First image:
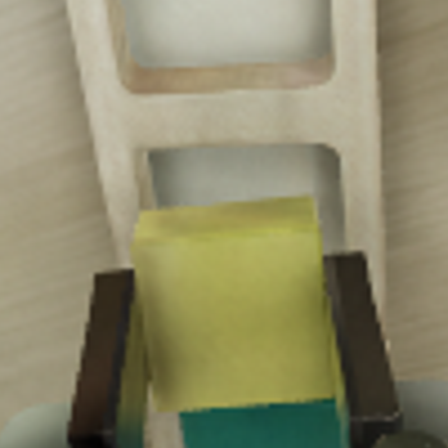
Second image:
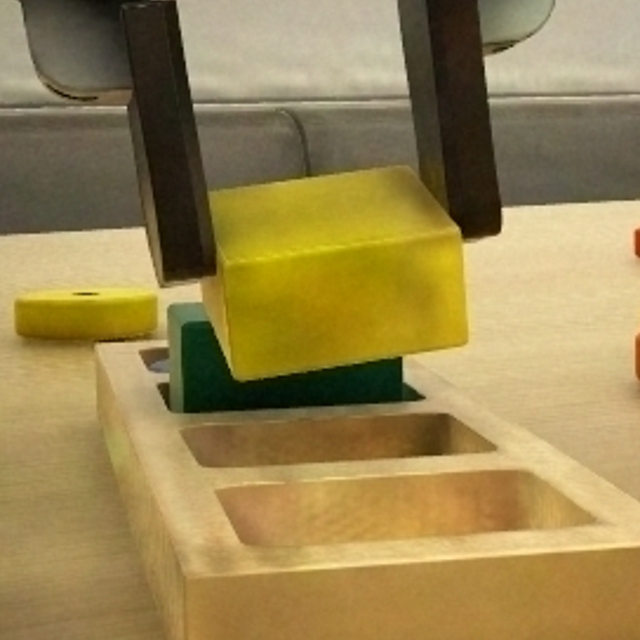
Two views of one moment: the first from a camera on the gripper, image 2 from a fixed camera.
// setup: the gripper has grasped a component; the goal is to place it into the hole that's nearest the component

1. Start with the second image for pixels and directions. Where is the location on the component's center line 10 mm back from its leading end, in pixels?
(325, 257)

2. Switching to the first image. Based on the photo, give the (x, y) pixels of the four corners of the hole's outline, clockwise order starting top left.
(130, 150), (341, 142), (350, 307), (158, 309)

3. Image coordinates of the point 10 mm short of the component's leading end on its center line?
(234, 306)

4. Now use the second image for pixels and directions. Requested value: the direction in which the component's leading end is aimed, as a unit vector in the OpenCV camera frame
[0.07, 0.94, 0.33]

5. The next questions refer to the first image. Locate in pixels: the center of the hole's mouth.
(243, 231)

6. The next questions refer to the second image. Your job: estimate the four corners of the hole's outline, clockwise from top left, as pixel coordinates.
(176, 425), (447, 410), (505, 451), (199, 469)

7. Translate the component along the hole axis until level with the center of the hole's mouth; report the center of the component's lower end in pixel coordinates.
(335, 437)

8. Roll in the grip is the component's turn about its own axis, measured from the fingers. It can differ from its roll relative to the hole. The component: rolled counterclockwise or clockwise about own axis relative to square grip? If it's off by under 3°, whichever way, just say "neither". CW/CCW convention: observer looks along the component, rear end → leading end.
neither

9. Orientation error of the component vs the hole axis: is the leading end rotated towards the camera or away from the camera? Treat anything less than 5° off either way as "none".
away

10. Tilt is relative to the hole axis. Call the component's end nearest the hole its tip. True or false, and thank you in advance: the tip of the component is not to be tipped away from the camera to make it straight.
True

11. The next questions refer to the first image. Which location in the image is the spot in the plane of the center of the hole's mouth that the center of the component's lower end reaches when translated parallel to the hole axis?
(242, 233)

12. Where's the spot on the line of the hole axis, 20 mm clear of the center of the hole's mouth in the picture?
(235, 296)

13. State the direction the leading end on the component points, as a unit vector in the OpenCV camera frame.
[0.06, -0.28, 0.96]

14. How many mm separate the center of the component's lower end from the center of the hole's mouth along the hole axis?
15.4 mm

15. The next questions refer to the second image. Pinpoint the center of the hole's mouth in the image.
(332, 437)

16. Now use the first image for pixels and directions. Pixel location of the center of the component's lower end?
(235, 282)

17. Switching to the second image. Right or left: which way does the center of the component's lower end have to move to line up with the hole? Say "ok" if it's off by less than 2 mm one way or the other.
ok

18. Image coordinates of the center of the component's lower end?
(332, 326)

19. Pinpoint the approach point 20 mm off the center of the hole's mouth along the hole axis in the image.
(328, 293)

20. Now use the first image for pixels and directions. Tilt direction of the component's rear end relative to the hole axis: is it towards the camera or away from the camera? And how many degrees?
14.6° towards

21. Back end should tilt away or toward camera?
away

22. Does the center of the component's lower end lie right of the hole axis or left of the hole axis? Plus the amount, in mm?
0.3 mm left
